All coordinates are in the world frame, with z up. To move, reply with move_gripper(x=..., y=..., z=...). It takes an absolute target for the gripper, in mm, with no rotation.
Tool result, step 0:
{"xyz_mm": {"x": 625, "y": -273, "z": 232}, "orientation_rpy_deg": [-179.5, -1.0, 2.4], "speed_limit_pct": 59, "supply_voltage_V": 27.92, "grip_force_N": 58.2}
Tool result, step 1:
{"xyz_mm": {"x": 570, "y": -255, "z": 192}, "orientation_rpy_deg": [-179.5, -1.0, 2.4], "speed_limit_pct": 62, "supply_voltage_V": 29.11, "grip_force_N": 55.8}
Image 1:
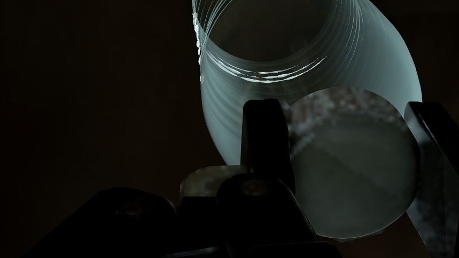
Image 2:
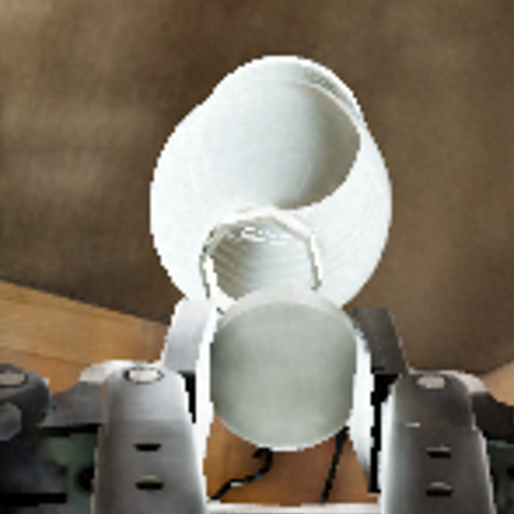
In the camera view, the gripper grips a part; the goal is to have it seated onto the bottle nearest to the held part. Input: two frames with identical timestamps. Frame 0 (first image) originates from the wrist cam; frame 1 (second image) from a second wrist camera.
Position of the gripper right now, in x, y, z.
{"x": 570, "y": -255, "z": 192}
